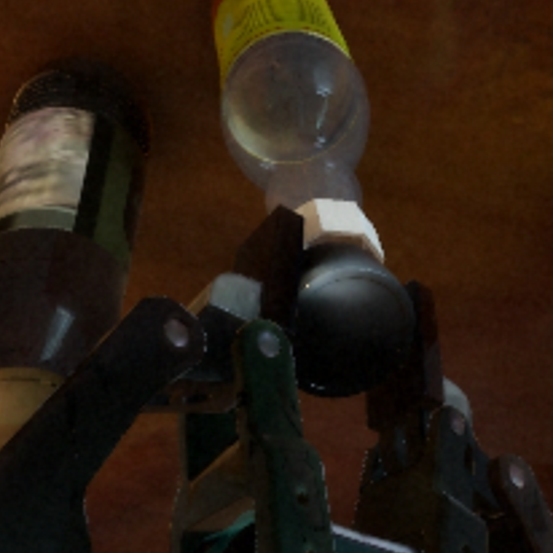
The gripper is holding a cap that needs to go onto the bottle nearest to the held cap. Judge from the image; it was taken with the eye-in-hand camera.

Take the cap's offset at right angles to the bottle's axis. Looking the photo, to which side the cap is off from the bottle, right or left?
Left

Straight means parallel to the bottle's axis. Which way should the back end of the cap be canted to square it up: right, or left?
It should be canted left.

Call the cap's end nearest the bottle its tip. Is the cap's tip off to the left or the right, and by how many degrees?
The left, 10°

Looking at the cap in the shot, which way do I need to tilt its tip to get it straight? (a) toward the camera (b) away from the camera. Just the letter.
a

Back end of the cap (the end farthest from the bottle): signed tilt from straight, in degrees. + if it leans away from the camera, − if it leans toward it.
-16°

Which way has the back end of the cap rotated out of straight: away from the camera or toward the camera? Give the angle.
Toward the camera, 16°
